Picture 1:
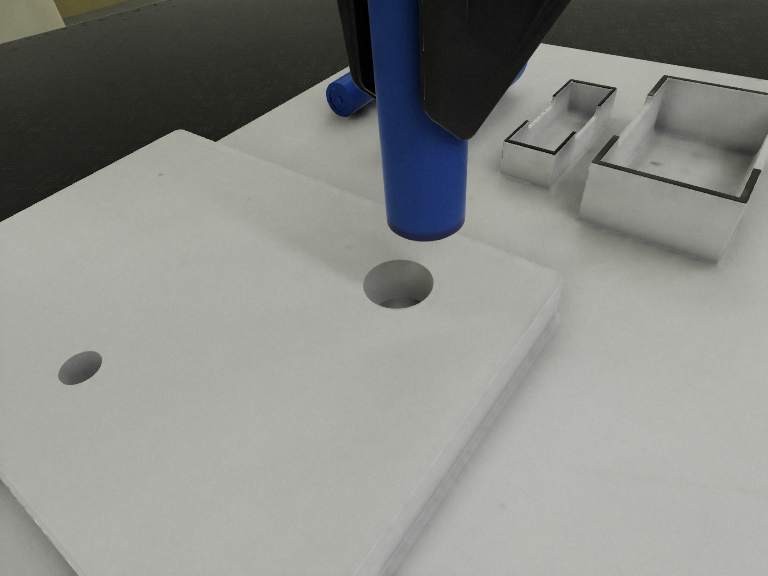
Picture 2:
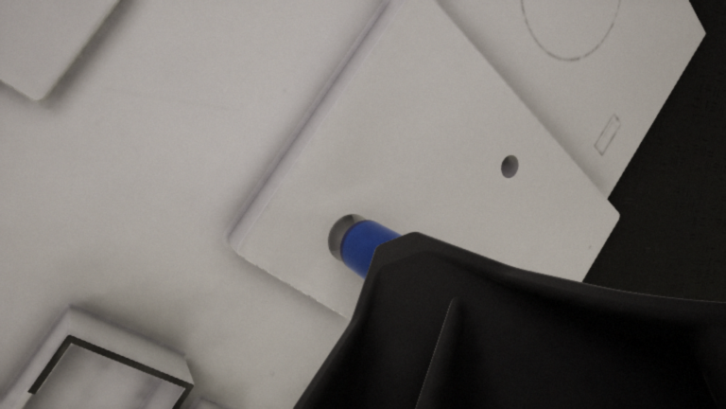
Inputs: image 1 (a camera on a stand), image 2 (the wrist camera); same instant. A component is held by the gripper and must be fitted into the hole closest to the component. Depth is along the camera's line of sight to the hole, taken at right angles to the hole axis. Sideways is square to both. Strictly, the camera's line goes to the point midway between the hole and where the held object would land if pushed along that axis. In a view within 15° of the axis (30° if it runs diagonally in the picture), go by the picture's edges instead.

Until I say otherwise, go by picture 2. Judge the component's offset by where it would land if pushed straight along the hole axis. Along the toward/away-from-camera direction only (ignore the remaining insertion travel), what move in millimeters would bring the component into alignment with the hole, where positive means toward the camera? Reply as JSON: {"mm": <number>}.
{"mm": -8.2}
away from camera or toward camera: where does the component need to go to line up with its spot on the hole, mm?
away from camera, 8.2 mm
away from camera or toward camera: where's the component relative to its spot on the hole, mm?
toward camera, 8.2 mm
